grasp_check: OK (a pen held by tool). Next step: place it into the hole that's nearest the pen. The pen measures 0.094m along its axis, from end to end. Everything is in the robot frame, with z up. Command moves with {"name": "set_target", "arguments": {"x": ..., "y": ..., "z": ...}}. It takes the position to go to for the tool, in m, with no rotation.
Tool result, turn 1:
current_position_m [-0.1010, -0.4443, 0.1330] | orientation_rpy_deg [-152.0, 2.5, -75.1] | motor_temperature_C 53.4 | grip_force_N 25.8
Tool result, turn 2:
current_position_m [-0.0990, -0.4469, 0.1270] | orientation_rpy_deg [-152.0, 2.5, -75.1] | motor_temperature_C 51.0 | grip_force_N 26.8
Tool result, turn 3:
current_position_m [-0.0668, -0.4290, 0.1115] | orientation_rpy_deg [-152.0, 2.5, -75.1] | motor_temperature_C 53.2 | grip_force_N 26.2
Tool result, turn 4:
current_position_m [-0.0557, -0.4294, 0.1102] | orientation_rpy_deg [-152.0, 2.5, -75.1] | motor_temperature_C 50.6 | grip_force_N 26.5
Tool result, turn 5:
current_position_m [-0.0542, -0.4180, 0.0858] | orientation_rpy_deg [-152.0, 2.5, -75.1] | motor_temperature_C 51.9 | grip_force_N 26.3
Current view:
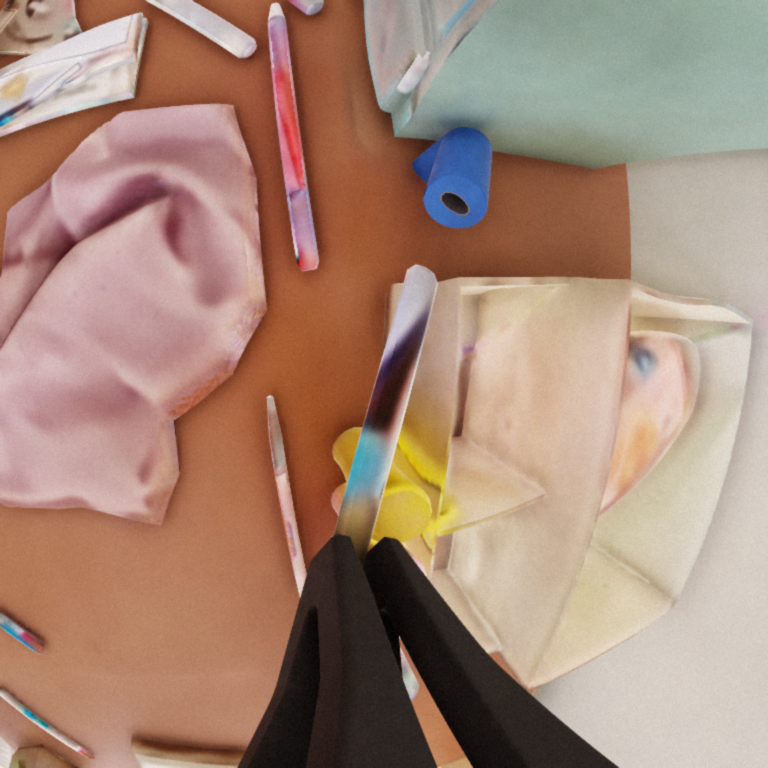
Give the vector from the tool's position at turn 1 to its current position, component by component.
[0.0468, 0.0263, -0.0472]
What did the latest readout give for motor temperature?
51.9 C
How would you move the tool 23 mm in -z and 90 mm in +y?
{"name": "set_target", "arguments": {"x": -0.0542, "y": -0.3280, "z": 0.0628}}
